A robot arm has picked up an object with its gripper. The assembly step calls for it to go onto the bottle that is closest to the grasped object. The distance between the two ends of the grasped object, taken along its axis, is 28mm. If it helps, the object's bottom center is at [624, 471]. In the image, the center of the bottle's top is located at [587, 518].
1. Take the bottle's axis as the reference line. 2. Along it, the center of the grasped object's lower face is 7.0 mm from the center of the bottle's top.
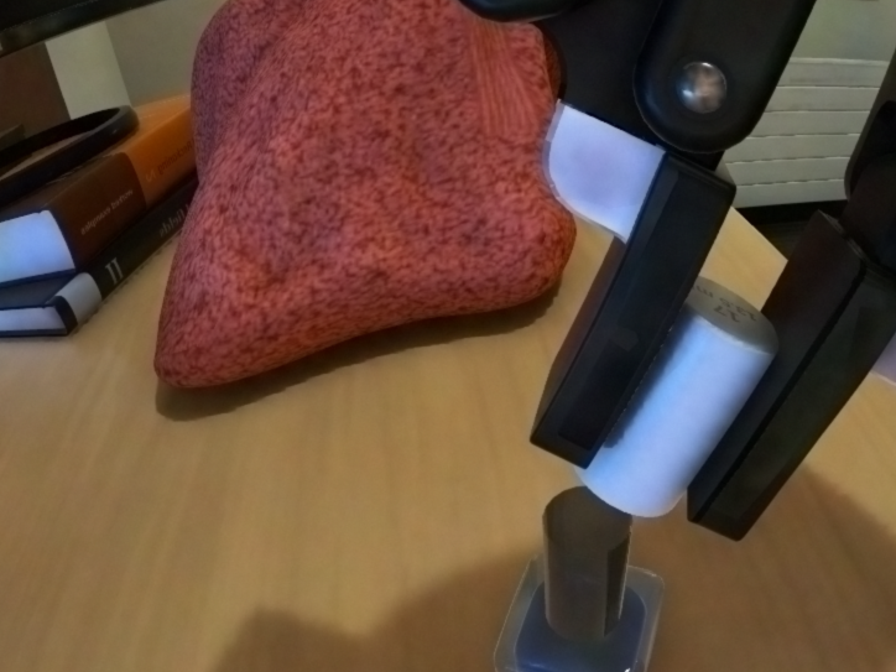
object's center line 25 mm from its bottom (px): [715, 323]
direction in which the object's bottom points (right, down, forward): [-0.28, 0.76, 0.58]
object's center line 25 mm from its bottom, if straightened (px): [632, 318]
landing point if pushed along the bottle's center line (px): [621, 504]

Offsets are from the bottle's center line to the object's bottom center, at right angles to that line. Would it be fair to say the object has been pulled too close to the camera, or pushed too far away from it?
pushed

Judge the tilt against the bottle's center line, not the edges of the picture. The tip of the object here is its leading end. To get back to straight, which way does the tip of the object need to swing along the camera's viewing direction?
Away from the camera

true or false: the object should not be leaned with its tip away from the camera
false

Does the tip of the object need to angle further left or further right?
Further right

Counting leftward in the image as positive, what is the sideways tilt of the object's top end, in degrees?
-25°
